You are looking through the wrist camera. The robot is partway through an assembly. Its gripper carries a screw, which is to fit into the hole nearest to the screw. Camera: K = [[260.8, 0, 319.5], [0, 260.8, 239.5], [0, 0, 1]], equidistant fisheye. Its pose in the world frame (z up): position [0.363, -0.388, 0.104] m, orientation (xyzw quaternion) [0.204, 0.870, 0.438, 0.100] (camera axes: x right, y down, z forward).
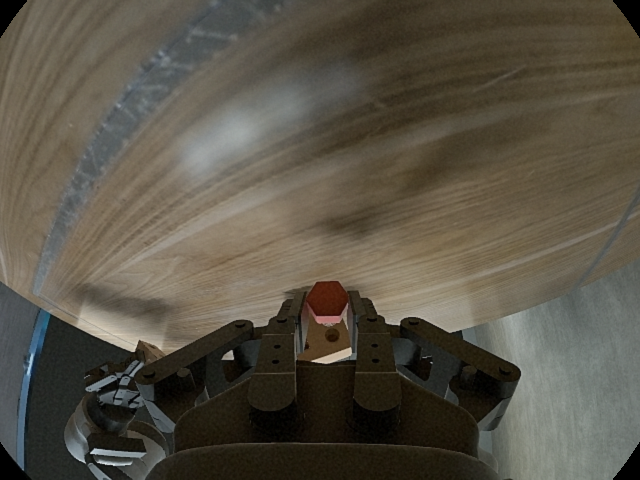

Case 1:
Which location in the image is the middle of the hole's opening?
[332, 335]
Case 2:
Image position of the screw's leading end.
[328, 318]
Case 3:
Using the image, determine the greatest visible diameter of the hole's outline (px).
15 px
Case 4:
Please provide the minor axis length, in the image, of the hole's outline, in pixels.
14 px
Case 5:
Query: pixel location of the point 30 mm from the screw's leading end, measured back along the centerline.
[327, 300]
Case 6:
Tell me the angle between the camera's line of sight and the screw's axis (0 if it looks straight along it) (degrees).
19.6 deg
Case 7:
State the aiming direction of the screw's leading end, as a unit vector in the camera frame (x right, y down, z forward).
[0.05, 0.60, 0.80]
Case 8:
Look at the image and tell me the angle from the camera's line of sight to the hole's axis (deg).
15.6 deg
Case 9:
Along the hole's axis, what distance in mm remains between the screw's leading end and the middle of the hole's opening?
Can't tell exactly from this far: about 47 to 72 mm. A closer look would settle it.
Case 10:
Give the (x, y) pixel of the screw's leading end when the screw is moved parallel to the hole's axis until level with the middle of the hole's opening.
[329, 339]
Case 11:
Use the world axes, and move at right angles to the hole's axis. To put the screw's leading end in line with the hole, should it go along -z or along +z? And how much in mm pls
-z, 3.8 mm
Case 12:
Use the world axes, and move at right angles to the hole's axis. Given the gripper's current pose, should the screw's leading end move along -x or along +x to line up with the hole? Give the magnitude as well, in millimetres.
-x, 2.4 mm
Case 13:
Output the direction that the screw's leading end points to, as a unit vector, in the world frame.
[0.40, 0.92, 0.00]
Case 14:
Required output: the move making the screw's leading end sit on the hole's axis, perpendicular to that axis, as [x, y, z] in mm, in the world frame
[-2.4, 1.1, -3.8]
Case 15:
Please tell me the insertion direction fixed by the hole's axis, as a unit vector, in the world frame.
[0.41, 0.91, 0.00]
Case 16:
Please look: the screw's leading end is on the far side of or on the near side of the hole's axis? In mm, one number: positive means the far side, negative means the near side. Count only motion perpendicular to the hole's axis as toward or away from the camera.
-3.9
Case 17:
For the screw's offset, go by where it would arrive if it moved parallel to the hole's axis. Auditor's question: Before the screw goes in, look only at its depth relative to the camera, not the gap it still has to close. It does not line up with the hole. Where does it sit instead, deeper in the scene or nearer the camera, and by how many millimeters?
Nearer the camera, 3.9 mm
